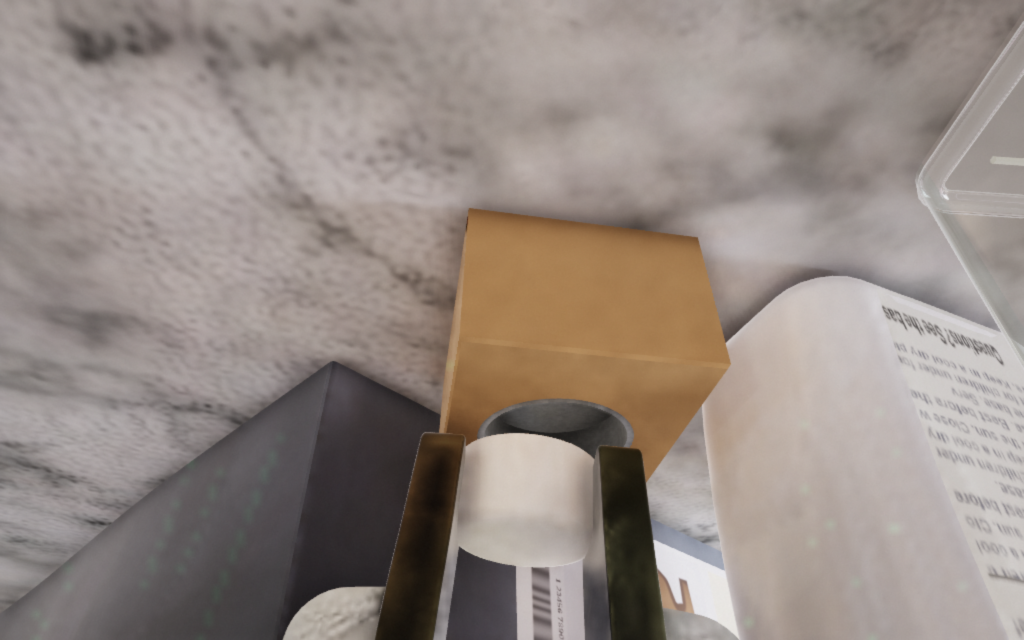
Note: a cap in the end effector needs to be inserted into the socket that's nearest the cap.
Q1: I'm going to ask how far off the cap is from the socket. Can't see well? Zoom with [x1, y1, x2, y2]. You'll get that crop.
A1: [310, 260, 690, 640]
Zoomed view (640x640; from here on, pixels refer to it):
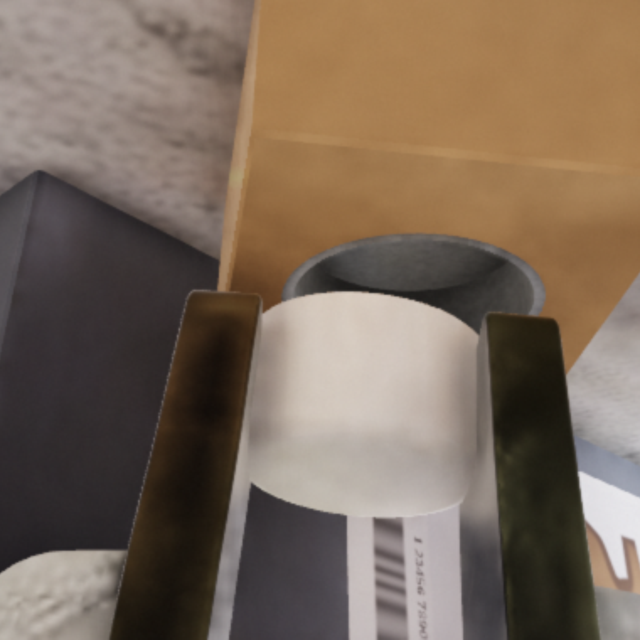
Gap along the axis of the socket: 4.6 mm
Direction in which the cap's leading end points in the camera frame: [0.09, -0.77, 0.64]
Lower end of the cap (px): [367, 348]
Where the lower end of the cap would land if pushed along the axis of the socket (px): [367, 309]

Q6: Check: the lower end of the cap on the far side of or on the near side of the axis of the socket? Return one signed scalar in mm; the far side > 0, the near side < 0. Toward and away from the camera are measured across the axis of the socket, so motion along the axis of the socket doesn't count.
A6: +1.4

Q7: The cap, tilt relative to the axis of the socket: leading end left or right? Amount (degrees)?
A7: 5° right
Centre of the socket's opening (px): [413, 301]
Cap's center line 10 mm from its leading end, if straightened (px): [369, 440]
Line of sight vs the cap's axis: 63°
